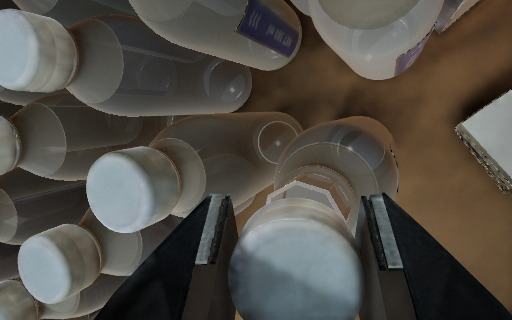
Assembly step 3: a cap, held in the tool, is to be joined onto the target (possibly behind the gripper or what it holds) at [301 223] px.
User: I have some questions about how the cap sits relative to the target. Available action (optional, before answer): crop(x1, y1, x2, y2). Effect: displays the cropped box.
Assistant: crop(190, 110, 400, 320)
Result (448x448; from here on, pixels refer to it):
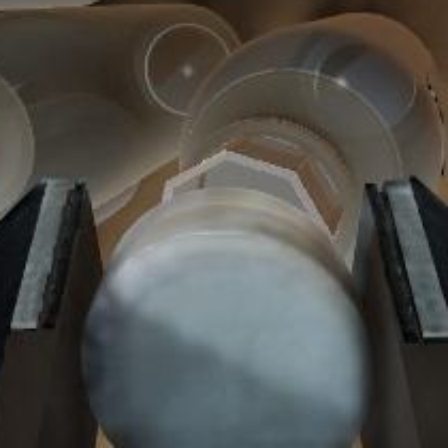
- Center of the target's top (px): (237, 241)
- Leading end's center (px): (226, 307)
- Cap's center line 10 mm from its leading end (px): (225, 342)
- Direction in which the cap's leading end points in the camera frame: [0.13, -0.14, 0.98]
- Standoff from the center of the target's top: 13.0 mm
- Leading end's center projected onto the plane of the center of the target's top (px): (248, 272)
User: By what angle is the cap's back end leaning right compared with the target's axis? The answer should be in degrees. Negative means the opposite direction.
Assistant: +13.8
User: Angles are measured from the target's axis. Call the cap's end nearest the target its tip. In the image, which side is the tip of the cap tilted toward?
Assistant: Left
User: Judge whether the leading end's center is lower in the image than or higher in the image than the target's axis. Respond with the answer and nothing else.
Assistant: Lower
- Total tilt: 13.8 degrees
